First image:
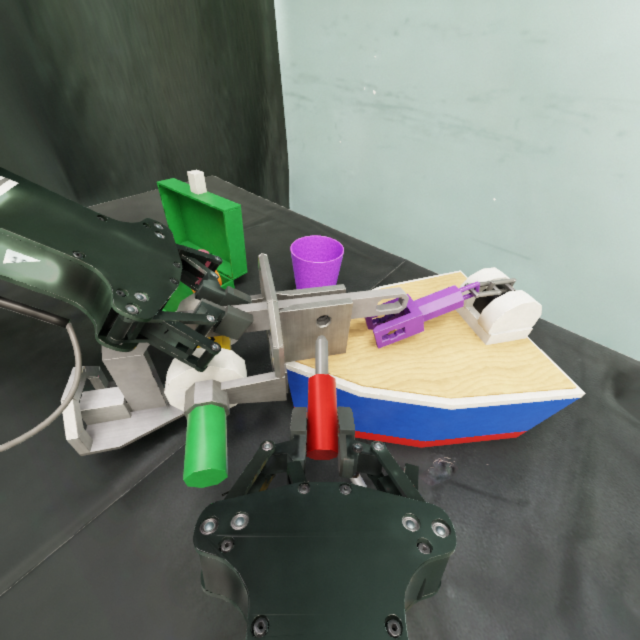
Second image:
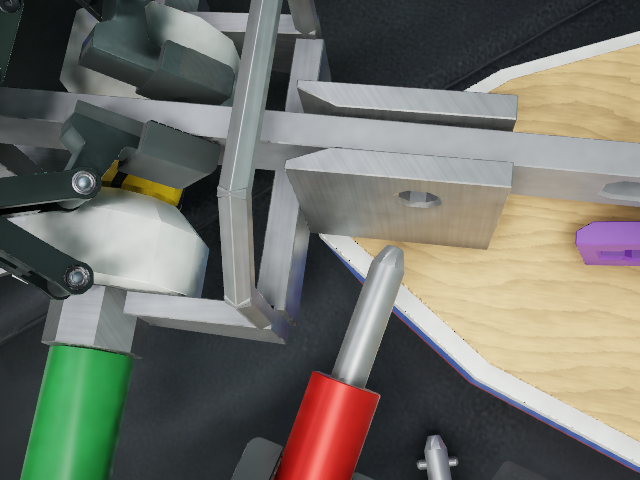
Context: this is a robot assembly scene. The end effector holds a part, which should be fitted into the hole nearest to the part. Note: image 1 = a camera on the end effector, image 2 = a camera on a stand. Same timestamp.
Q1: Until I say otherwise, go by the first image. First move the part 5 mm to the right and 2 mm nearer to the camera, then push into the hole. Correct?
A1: Not yet. Tilt the part's tail end 14 degrees to the right and 2 degrees nearer to the camera, pivoting on its leading end. Then make that move, and slide it straight in.
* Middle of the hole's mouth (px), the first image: [323, 321]
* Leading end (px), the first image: [321, 336]
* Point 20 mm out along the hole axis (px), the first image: [331, 342]
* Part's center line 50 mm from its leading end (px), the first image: [321, 407]
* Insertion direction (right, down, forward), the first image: [-0.23, -0.67, 0.71]
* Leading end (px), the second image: [395, 247]
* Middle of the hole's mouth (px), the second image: [417, 199]
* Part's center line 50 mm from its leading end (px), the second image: [322, 452]
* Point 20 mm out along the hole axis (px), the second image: [408, 282]
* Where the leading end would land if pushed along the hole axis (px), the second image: [400, 201]
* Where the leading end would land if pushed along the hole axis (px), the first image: [317, 325]
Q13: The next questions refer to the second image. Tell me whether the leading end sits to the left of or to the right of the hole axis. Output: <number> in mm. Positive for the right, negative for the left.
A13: -4
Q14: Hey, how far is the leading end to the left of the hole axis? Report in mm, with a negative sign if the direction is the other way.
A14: 4
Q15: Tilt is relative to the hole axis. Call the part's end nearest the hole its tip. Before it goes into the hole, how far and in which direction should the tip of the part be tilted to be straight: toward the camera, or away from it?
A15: 6° away from the camera
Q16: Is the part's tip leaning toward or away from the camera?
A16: It's leaning toward the camera.
